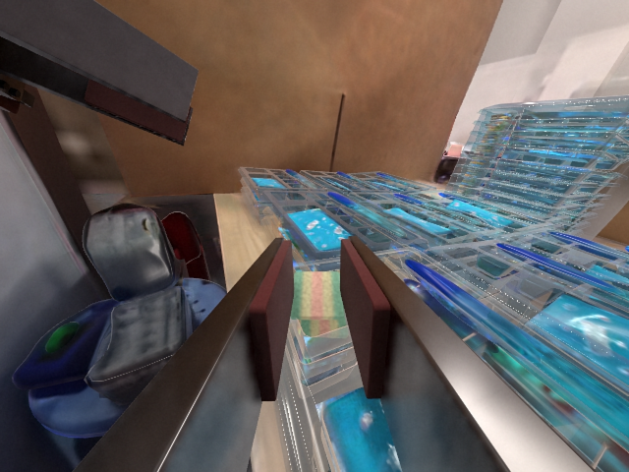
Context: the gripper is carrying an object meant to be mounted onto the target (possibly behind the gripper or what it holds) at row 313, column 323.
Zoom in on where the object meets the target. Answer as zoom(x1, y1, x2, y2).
zoom(240, 250, 390, 400)
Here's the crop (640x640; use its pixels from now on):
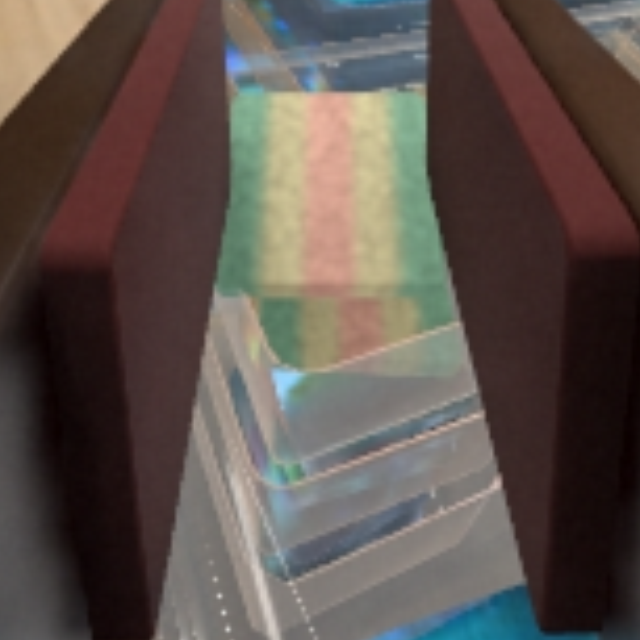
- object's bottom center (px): x=329, y=193
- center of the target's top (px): x=355, y=269
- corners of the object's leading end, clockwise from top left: x=234, y=106, x=423, y=106, x=445, y=301, x=213, y=300
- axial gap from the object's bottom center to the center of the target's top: 0.0141 m
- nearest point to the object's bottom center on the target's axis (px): x=373, y=174
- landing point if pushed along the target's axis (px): x=314, y=289
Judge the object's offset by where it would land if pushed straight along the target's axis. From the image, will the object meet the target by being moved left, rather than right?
No
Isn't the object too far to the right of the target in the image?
No
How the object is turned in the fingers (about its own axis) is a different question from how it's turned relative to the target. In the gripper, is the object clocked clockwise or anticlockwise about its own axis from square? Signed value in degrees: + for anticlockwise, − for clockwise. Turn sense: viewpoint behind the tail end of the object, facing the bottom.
-1.3
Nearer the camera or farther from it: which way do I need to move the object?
Farther from it.
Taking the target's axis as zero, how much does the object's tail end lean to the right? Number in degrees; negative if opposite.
-4.5
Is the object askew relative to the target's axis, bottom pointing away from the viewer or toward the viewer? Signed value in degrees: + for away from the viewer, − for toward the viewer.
14.0
